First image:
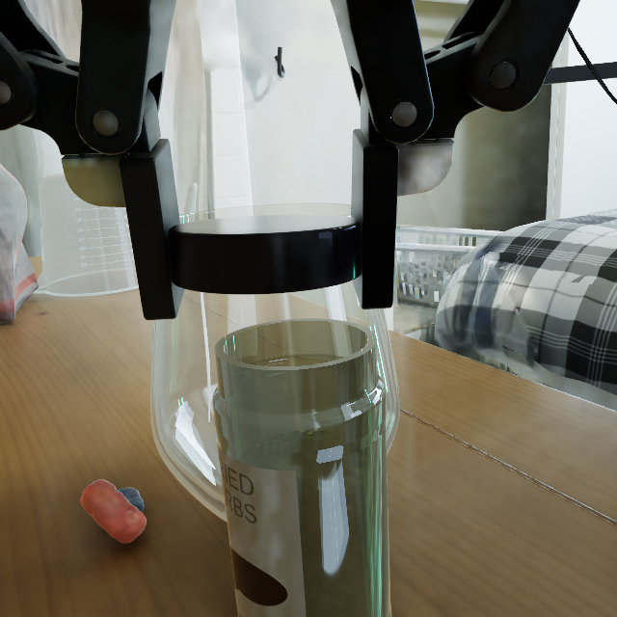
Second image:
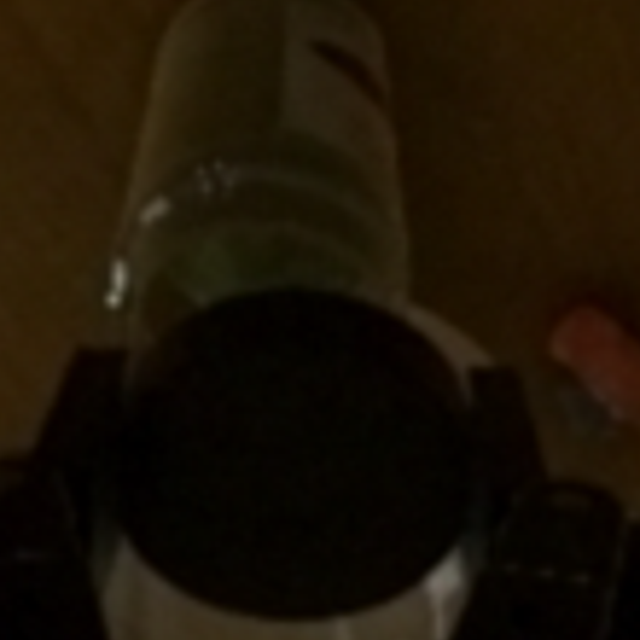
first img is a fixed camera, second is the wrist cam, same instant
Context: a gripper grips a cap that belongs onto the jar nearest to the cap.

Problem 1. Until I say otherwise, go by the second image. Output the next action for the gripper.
Move the cap 5.4 mm left and 2.1 mm towards the camera. Then push it straight on.
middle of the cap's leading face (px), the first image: (268, 274)
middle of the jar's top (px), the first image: (295, 341)
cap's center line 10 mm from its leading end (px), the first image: (265, 231)
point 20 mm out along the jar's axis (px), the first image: (290, 258)
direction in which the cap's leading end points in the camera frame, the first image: [0.03, 0.97, 0.24]
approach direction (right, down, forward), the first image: [0.06, 0.96, 0.26]
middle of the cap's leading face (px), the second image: (296, 432)
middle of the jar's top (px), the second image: (258, 344)
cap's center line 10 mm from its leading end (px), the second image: (293, 484)
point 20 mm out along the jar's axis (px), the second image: (252, 437)
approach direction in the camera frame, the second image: [-0.06, -0.55, 0.83]
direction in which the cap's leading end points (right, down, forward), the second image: [-0.04, -0.57, 0.82]
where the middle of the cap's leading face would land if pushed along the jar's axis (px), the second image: (298, 358)
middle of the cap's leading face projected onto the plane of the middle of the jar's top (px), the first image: (273, 339)
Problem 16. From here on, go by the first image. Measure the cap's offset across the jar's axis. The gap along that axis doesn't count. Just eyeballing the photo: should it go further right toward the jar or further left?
It should go further right.
